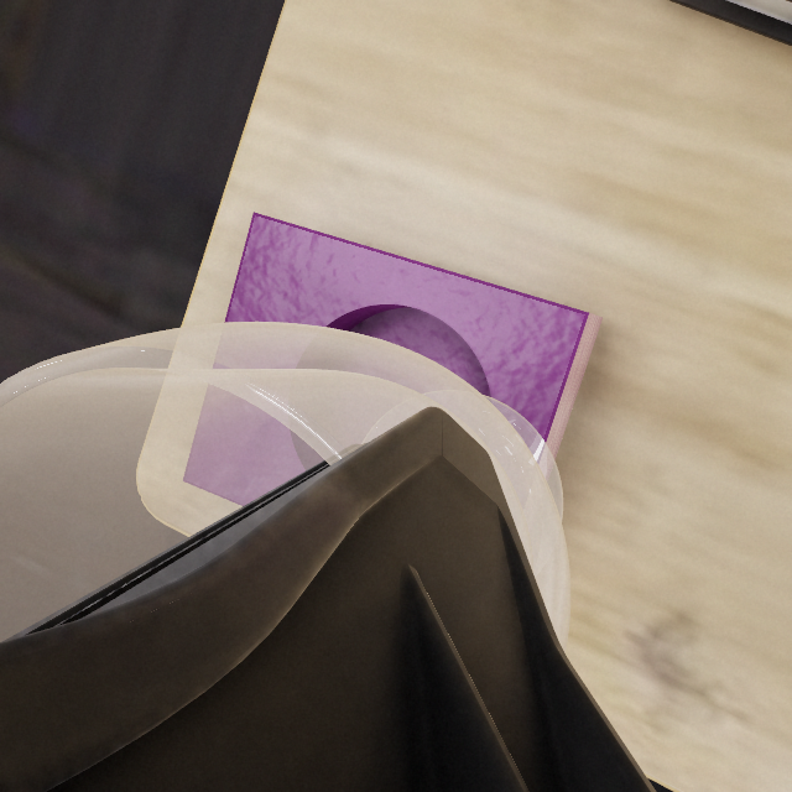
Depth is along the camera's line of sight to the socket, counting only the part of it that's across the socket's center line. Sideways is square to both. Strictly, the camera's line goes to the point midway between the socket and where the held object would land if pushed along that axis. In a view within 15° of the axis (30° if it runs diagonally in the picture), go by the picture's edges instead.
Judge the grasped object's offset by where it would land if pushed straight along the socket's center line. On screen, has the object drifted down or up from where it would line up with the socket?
Down
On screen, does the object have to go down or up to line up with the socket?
Up
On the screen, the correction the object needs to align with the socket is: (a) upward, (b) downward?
(a) upward
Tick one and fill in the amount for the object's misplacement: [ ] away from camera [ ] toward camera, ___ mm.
Toward camera, 10 mm
